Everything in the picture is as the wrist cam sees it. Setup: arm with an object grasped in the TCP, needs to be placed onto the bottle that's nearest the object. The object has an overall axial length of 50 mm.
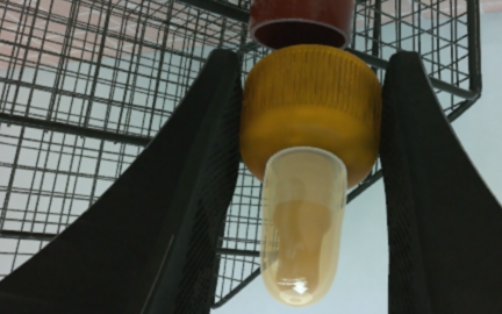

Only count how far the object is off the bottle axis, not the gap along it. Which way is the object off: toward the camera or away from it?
Away from the camera, 5 mm.
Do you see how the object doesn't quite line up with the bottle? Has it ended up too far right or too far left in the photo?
It's ended up too far right.
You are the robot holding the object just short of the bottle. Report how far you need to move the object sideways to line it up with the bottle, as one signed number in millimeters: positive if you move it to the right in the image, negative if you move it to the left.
-4 mm
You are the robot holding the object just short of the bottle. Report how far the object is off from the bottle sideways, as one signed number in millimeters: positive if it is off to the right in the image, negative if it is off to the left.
+4 mm
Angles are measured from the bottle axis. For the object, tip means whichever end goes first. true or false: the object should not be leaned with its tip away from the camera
true
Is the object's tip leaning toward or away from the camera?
It's leaning away from the camera.
